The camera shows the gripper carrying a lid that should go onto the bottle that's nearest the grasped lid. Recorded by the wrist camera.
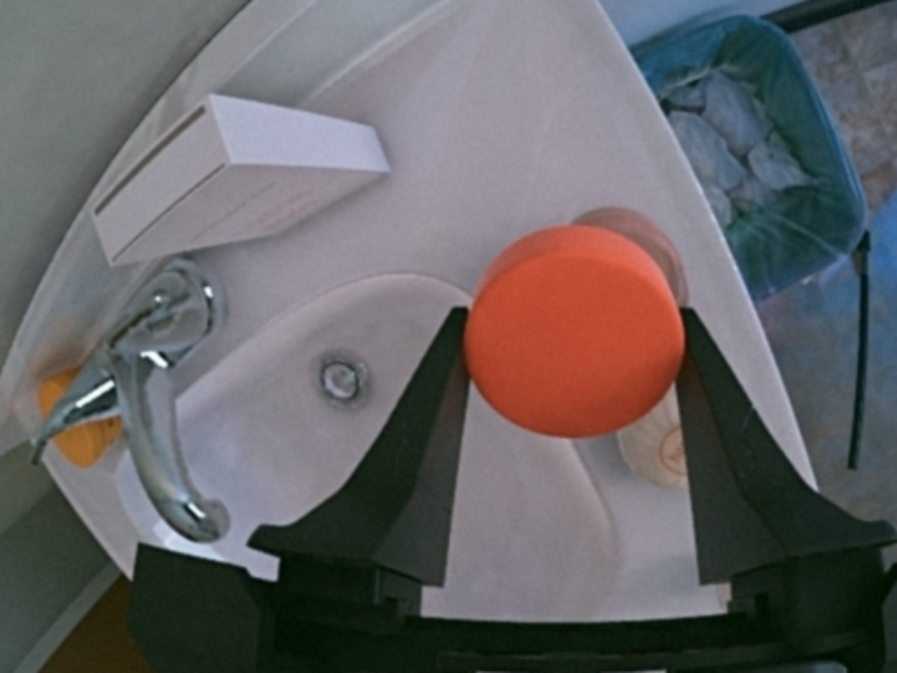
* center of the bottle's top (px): [615, 301]
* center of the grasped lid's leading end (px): [572, 322]
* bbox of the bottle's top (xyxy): [541, 227, 688, 369]
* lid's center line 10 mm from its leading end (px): [573, 340]
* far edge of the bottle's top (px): [611, 369]
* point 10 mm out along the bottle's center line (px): [616, 309]
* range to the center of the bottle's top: 16.9 cm
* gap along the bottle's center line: 28 mm
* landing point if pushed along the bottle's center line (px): [577, 295]
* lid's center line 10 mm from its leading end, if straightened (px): [570, 334]
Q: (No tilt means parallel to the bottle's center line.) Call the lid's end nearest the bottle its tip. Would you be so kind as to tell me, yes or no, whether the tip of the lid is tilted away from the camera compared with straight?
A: No
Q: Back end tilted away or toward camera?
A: away
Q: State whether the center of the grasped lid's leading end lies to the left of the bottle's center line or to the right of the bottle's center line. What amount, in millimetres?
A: 12 mm left
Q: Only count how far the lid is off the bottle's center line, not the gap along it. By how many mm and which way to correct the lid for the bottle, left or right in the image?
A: 12 mm right
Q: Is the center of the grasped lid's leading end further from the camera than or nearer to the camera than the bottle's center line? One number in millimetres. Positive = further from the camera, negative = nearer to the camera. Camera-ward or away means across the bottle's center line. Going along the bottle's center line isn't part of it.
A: -1
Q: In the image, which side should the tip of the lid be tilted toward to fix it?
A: Right
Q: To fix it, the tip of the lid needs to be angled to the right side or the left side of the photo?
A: It needs to be angled to the right side.
